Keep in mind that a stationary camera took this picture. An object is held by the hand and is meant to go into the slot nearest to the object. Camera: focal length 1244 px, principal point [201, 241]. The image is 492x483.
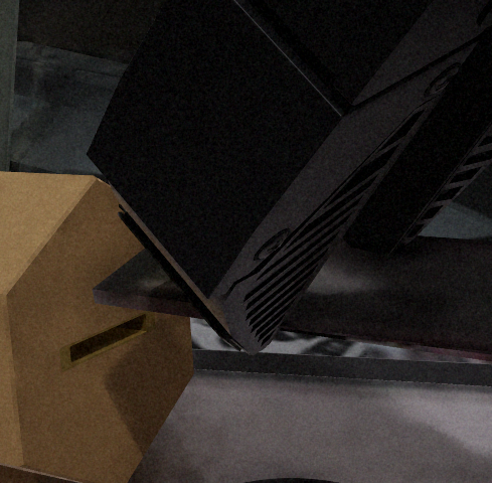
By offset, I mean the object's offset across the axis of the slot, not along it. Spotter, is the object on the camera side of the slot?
Yes
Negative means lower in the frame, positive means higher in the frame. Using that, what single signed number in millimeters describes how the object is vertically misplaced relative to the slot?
+13.1 mm
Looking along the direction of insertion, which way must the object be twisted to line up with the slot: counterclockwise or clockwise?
clockwise
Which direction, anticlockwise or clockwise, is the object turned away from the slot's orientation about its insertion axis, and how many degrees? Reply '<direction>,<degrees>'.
anticlockwise,11
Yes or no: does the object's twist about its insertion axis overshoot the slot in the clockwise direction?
No
